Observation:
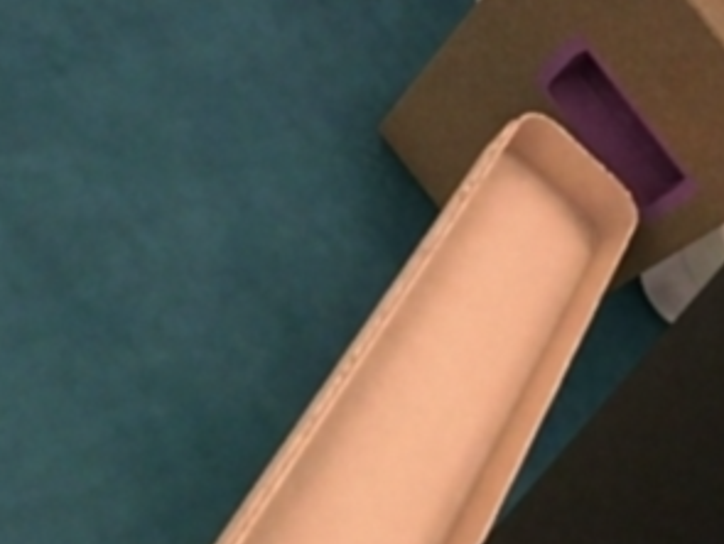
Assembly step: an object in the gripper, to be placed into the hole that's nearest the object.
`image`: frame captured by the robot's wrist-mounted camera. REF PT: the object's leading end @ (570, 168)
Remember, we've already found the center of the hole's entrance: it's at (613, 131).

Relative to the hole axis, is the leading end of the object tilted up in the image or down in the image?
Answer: up

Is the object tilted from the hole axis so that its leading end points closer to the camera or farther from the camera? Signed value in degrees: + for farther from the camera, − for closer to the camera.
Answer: 6

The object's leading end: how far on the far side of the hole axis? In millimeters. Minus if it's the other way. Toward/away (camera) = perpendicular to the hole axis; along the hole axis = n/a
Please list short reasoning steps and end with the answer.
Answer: Leading end at (570, 168), hole at (613, 131)
Gap along the axis ≈ 15.2 mm
Pushed straight in, it lands at (597, 148)
Its miss has a component of 23.3 px farther from the camera
Scale that way ≈ 2.72 px/mm
Offset = 23.3 / 2.72 = 8.6 mm
=> 8.6
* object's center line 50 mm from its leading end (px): (514, 265)
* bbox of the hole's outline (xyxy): [543, 46, 687, 212]
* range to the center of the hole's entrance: 31.7 cm
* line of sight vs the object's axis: 37°
